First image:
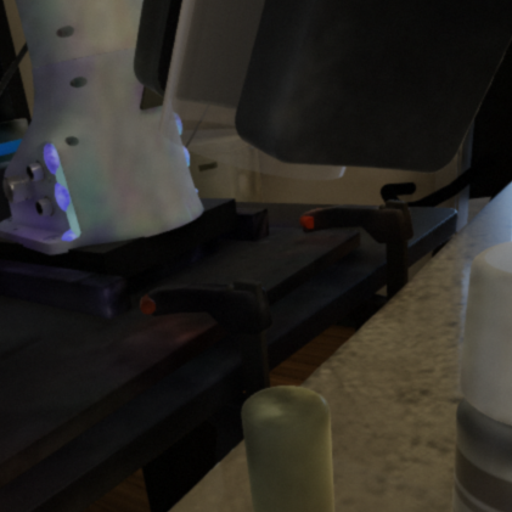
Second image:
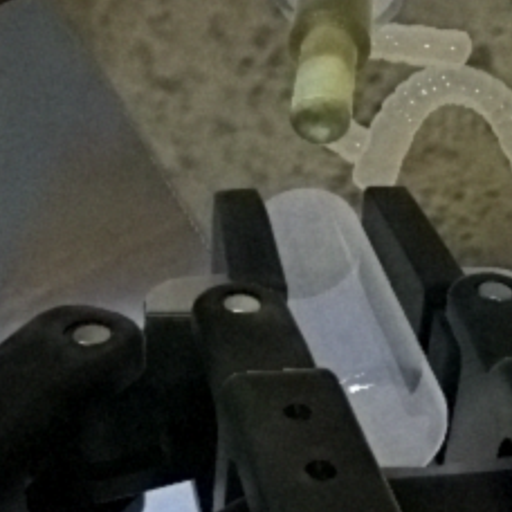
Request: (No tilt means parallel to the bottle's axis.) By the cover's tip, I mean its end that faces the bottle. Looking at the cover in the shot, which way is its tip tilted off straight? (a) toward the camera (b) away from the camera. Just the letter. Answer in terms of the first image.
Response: b
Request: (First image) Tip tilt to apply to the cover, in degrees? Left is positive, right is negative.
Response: -21°
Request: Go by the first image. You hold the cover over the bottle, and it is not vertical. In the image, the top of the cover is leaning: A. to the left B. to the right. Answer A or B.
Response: B
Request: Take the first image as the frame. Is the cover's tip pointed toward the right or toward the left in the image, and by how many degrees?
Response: Toward the left, 21°
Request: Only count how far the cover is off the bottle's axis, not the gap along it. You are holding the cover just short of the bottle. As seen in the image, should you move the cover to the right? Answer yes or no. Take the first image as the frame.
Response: Yes
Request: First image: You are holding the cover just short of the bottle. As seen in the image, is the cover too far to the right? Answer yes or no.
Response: No
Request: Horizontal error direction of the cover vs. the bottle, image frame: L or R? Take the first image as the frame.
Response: L
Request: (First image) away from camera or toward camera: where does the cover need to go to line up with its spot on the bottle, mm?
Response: away from camera, 0.9 mm
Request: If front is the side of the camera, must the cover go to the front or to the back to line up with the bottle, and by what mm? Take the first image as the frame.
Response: To the back, 0.9 mm.
